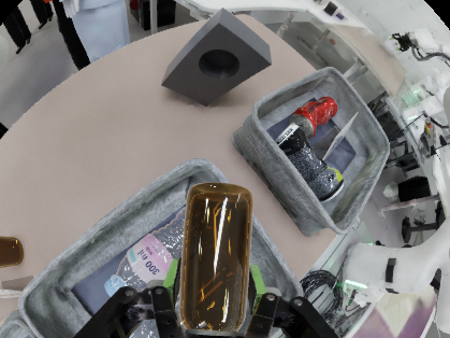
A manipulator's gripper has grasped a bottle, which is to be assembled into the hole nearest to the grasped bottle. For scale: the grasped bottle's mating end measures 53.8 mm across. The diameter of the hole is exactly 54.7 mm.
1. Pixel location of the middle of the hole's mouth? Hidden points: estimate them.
(218, 65)
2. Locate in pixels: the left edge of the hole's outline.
(198, 63)
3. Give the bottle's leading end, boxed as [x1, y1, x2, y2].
[190, 180, 250, 195]
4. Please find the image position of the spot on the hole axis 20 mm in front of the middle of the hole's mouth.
(217, 74)
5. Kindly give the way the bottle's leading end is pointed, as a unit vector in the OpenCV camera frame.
[0.07, -0.98, 0.19]
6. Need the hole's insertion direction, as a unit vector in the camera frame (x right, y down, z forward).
[0.08, -0.98, 0.20]
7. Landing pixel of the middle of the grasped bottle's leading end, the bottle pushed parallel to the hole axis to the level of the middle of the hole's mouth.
(232, 51)
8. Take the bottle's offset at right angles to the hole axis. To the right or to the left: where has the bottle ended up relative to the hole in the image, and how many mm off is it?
To the right, 15.2 mm
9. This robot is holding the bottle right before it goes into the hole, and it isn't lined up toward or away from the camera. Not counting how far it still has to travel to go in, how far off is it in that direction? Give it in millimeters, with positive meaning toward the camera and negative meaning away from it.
+26.1 mm
